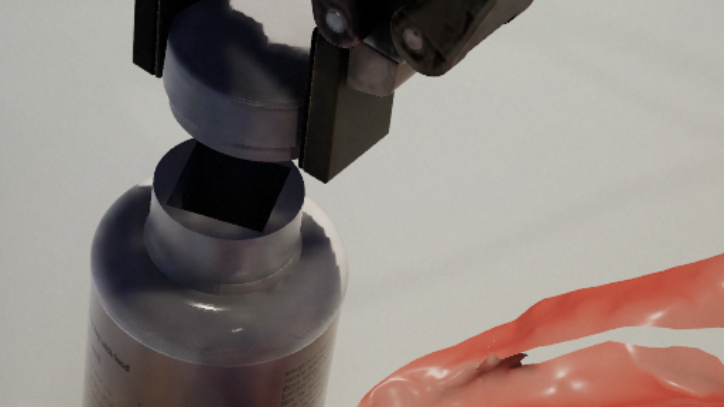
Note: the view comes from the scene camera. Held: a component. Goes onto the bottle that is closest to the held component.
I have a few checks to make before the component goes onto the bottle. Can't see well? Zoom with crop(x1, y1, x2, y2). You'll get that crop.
crop(110, 0, 470, 360)
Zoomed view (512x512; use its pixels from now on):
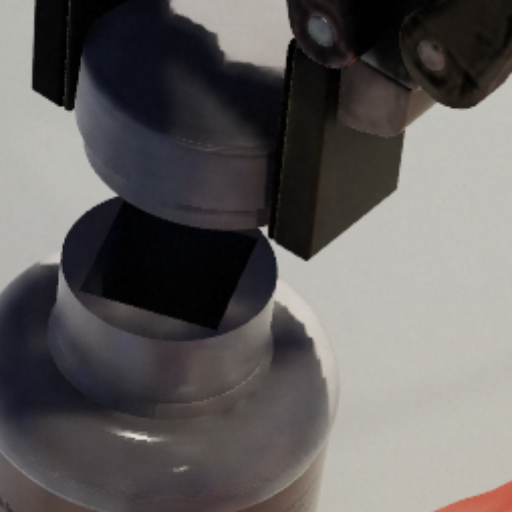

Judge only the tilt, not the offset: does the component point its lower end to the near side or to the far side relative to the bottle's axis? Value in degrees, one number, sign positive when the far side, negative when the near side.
-4

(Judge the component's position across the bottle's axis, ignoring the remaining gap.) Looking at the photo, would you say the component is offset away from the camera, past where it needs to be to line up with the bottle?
Yes

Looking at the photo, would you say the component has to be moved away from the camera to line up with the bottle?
No

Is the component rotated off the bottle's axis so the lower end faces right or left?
Left

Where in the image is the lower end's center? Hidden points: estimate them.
(207, 149)

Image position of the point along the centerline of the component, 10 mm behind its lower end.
(217, 94)

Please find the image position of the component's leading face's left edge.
(83, 129)

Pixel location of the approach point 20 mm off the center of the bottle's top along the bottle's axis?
(181, 163)

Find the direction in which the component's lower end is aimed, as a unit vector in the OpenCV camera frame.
[-0.17, 0.75, 0.64]

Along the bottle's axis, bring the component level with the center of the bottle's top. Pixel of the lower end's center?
(196, 237)

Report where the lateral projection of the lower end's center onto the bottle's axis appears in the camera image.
(180, 174)
